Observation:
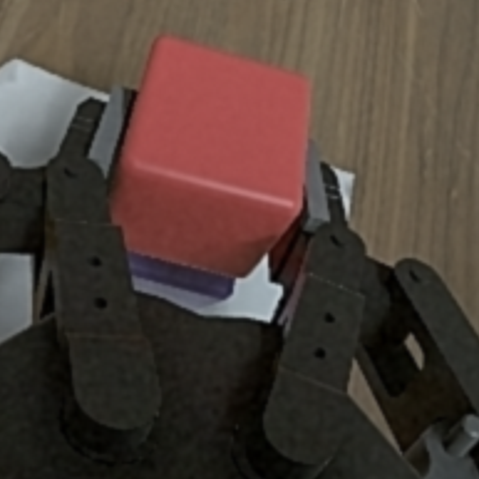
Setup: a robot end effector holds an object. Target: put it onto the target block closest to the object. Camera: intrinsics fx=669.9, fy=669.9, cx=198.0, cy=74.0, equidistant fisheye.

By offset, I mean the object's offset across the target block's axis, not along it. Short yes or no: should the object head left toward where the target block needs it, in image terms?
No

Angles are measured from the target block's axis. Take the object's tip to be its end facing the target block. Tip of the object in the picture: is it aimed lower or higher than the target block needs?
lower

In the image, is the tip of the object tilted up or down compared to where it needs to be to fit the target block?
down

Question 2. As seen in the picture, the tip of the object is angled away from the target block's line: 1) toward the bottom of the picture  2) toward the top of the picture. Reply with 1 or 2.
1

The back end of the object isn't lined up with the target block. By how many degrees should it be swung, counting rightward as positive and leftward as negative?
+2°

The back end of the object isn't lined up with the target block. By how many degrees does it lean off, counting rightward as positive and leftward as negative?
-2°
